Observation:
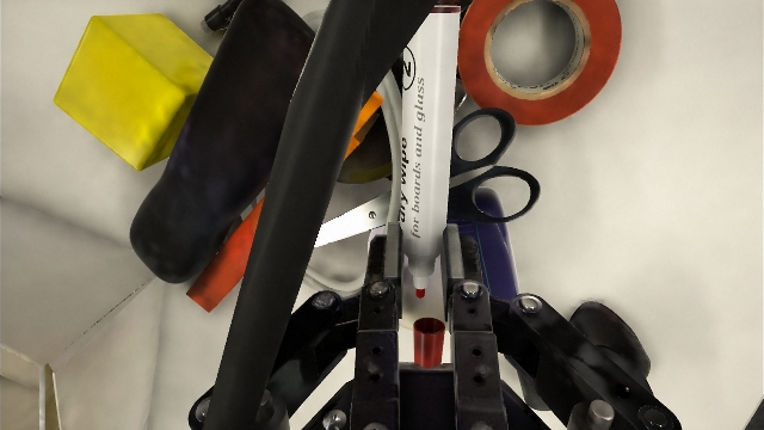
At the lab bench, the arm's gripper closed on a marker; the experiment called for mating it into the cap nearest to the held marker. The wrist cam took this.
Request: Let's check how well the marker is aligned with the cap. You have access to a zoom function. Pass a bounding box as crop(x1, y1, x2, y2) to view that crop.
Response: crop(360, 210, 520, 370)
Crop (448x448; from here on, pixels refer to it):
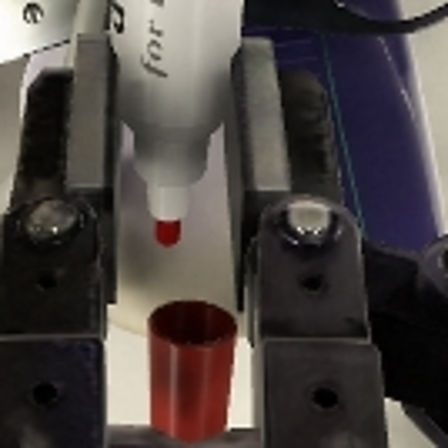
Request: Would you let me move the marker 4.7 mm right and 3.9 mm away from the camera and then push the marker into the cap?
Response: No. Tilt the marker's rear end 7° away from the camera, pivoting on its leading end. Then make that move, and guide it straight in.
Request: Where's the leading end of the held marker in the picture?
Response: [167, 243]
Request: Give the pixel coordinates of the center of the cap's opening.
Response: [192, 322]
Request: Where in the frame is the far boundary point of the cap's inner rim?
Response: [193, 302]
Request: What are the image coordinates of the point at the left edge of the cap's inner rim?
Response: [154, 319]
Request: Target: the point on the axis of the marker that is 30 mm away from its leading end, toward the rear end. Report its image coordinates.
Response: [174, 77]
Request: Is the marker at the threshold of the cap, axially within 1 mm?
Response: No
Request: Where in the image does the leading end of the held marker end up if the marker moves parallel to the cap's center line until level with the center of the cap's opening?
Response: [163, 333]
